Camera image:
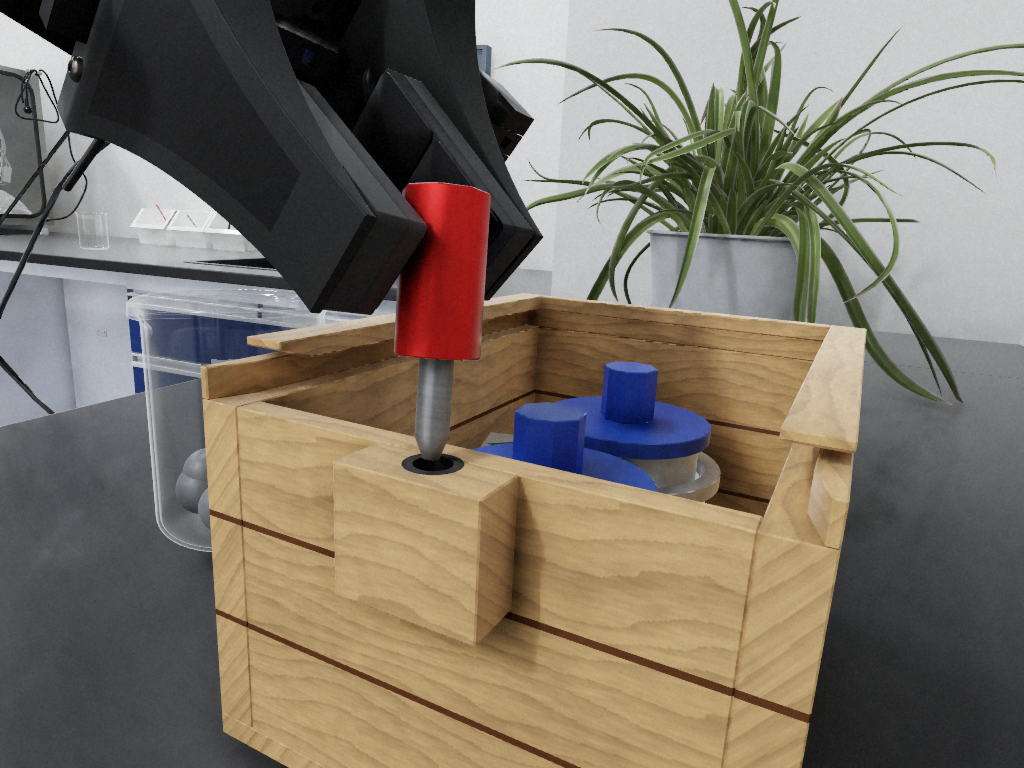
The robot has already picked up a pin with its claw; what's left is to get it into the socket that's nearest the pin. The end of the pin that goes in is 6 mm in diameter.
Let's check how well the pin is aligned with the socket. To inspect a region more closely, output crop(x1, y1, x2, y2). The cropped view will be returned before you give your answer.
crop(300, 290, 550, 540)
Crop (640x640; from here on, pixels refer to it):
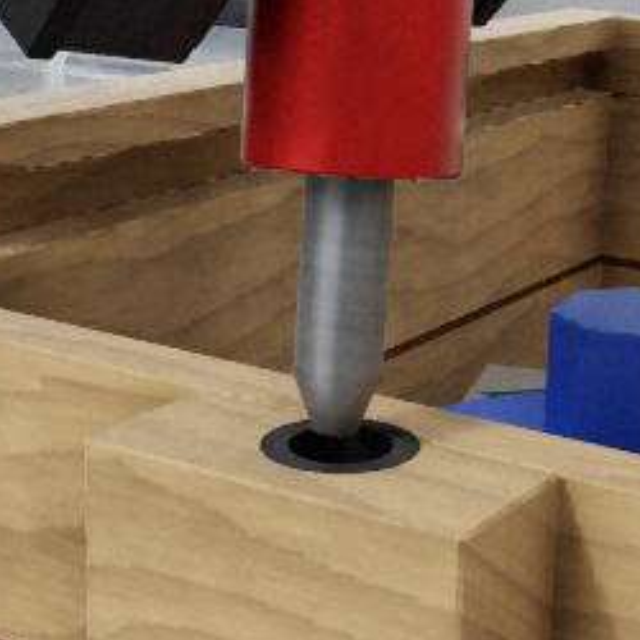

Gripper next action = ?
Tilt the pin's rear end 2° to the left and 8° nearer to the camera, pivoting on its lower end. Then slide it straight in.

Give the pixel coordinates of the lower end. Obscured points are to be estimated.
(334, 433)

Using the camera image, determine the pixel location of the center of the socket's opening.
(340, 444)

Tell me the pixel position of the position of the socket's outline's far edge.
(341, 426)

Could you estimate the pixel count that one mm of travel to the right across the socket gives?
14.7

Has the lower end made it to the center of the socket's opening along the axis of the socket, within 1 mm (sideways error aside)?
Yes

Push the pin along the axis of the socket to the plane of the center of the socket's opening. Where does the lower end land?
(334, 446)
